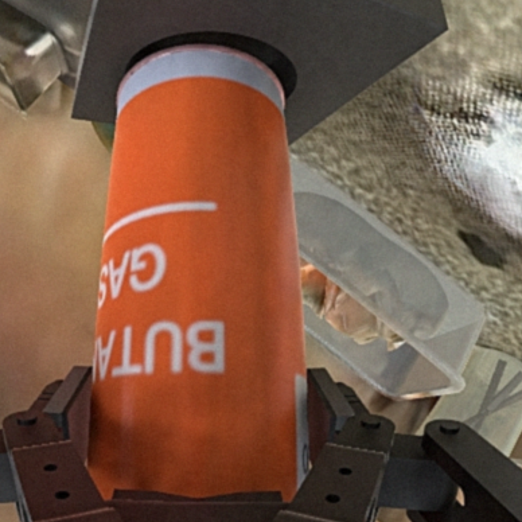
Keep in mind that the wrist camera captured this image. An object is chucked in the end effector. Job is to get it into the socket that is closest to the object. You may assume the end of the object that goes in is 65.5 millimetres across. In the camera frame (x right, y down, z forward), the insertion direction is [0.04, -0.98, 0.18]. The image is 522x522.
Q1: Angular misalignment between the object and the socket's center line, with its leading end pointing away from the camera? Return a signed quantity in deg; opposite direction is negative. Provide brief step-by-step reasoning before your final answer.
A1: If it were straight, the object would be seen about 62° from end-on
It's seen about 48° from end-on
Its back end leans 62 - 48 = 14° towards the camera, so its leading end points away from the camera
Answer: 14
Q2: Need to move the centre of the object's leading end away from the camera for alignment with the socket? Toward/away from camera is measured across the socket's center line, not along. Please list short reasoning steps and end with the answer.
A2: Leading end at (200, 104), socket at (211, 81)
Gap along the axis ≈ 7.6 mm
Pushed straight in, it lands at (200, 87)
Its miss has a component of 6.3 px away from the camera
Scale that way ≈ 1.26 px/mm
Offset = 6.3 / 1.26 = 5.0 mm
Answer: No
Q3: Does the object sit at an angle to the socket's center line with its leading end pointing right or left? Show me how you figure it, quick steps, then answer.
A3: Leading end at (200, 104)
50 mm back along its center line: (200, 214)
If it were straight, that would be at (196, 226)
The difference has a component of 3.8 px right
At about 2.85 px/mm, that's 3.8 / 2.85 = 1.3 mm
Its back end leans asin(1.3 / 50) = 1° that way, so its leading end points left
Answer: Left
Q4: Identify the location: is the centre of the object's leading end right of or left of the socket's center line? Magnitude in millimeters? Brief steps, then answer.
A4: Leading end at (200, 104), socket at (211, 81)
Gap along the axis ≈ 7.6 mm
Pushed straight in, it lands at (200, 87)
Its miss has a component of 10.0 px left
Scale that way ≈ 2.54 px/mm
Offset = 10.0 / 2.54 = 3.9 mm
Answer: Left, 3.9 mm
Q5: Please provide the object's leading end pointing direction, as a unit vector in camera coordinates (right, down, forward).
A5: [0.02, -0.91, 0.41]
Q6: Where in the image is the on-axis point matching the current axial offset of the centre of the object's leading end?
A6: (210, 98)
